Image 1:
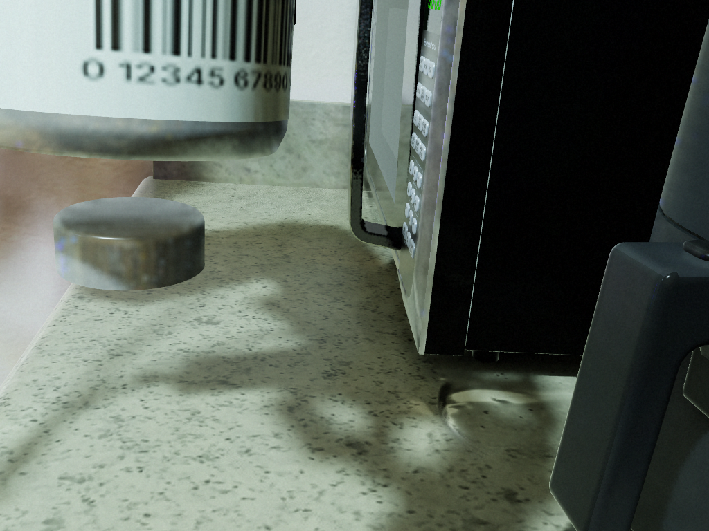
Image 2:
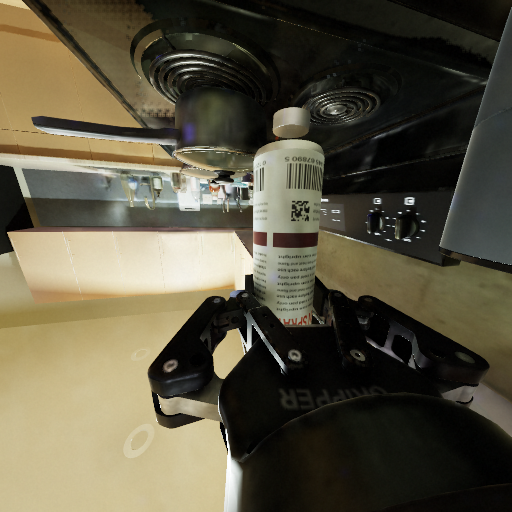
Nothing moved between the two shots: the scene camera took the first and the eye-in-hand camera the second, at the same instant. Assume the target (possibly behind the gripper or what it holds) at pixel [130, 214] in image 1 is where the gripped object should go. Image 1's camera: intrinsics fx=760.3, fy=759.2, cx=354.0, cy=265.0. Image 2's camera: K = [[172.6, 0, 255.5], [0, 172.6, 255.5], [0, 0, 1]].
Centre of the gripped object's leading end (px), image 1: (130, 143)
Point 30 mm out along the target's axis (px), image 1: (126, 40)
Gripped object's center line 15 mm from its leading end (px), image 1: (130, 52)
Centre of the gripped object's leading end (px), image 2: (288, 153)
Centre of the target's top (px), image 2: (290, 132)
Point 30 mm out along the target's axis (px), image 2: (286, 177)
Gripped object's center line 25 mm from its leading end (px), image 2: (286, 188)
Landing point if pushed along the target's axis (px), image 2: (289, 133)
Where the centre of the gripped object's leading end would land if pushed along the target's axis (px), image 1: (132, 218)
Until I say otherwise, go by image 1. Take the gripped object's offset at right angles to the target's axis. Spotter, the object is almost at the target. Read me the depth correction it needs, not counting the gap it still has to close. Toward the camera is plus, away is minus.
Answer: -2.6 mm
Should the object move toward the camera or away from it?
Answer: away
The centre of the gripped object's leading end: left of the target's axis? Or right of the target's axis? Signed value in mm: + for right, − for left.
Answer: +0.3
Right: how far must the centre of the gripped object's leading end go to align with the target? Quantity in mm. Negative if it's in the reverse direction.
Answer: -0.3
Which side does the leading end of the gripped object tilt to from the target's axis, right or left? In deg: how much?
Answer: 1 degree left
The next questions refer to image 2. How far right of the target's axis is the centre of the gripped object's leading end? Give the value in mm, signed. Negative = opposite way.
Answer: -0.3
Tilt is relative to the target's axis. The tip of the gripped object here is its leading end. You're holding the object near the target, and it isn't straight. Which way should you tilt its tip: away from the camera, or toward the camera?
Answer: toward
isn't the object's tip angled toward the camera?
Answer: no
